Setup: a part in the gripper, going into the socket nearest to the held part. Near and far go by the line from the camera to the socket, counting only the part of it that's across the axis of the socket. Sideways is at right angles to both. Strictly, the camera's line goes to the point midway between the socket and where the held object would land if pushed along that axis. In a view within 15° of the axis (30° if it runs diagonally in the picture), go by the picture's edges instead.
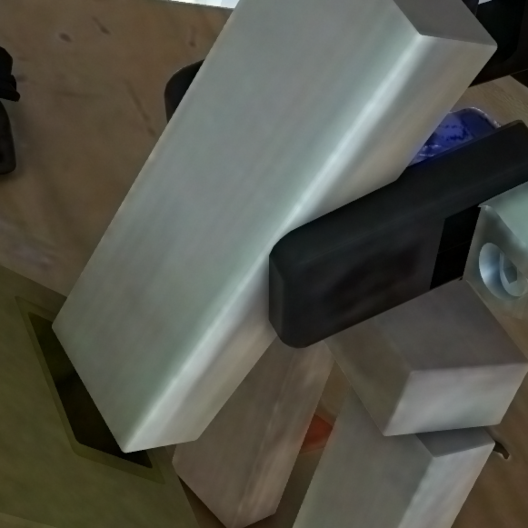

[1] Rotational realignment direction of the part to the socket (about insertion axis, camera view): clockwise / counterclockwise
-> clockwise
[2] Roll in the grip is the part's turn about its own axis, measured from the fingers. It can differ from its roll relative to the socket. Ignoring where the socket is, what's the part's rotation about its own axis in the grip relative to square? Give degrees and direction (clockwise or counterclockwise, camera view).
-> 2° counterclockwise
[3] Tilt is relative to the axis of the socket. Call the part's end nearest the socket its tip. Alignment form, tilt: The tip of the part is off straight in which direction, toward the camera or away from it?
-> The tip is off straight by 18° away from the camera.
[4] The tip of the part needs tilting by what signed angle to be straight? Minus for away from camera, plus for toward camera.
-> +18°
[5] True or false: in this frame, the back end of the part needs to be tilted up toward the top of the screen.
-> False
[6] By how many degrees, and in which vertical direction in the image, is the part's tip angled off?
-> 11° down
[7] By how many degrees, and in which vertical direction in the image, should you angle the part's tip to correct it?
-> 11° up
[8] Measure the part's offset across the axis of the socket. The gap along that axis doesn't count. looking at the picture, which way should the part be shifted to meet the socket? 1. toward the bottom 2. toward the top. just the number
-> 2
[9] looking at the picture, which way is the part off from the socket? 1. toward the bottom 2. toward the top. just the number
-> 1
